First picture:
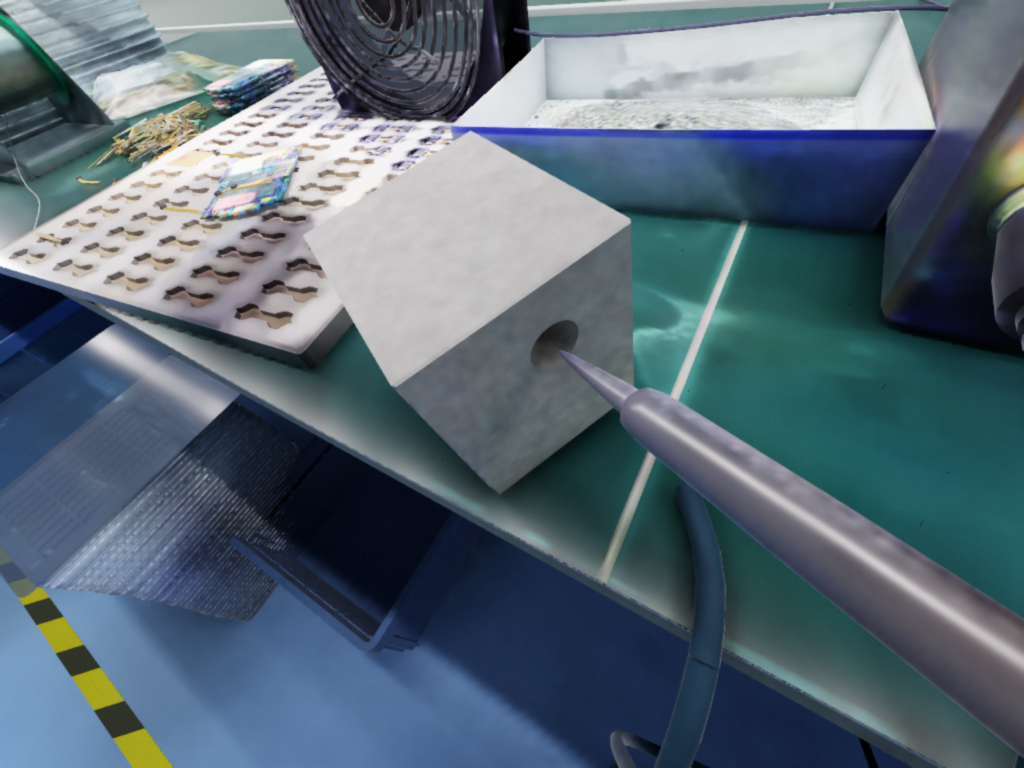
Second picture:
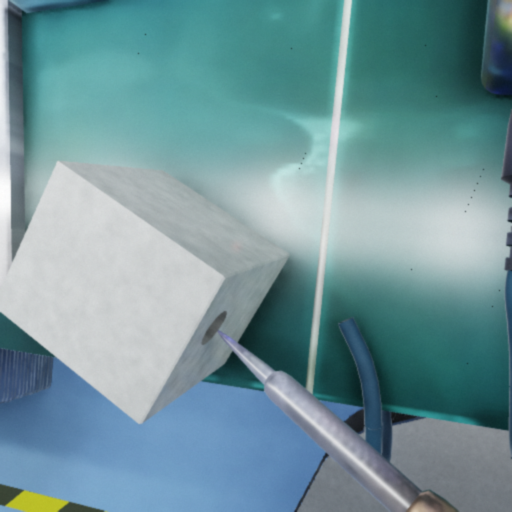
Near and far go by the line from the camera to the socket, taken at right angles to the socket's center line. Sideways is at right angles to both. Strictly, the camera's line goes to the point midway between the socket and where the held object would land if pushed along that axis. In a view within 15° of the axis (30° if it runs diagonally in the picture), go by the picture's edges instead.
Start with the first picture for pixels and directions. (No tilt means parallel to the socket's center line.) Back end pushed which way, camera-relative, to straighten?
Away from the camera.
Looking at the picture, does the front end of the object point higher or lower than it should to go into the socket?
lower
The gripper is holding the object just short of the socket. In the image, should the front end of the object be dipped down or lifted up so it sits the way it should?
up
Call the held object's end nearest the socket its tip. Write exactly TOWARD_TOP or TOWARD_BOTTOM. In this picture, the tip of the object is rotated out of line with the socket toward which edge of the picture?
TOWARD_BOTTOM
